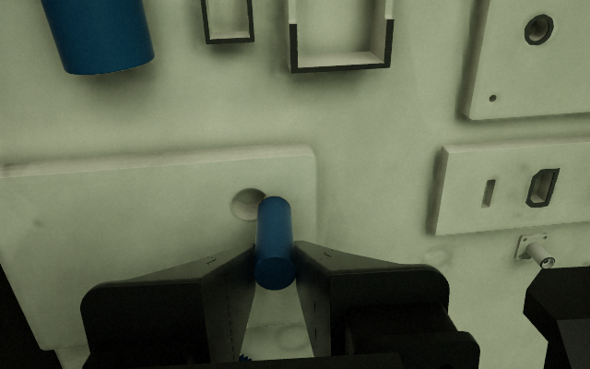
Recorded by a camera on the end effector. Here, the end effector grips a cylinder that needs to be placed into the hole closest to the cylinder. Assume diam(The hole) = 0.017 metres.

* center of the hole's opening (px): (250, 204)
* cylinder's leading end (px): (274, 210)
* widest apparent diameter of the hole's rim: 37 px
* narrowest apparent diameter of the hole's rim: 31 px
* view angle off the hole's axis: 32°
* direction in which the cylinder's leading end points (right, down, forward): [-0.05, -0.42, 0.91]
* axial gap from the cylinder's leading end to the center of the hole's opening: 1.3 mm
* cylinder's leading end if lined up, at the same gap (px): (250, 205)
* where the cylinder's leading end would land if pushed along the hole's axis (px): (274, 209)
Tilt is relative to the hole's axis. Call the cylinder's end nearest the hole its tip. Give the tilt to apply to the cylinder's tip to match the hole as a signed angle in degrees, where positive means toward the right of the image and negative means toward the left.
-4°
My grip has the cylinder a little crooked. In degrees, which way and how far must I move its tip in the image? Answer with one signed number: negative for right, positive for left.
4°
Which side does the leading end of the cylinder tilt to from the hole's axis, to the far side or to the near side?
far side
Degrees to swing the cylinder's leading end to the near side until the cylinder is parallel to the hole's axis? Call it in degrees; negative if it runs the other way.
5
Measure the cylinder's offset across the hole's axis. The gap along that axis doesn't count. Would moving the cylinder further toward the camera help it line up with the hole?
Yes
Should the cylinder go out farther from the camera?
No
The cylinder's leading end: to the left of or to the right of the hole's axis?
right
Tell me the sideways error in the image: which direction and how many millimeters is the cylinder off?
Right, 10.9 mm
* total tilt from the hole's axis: 6°
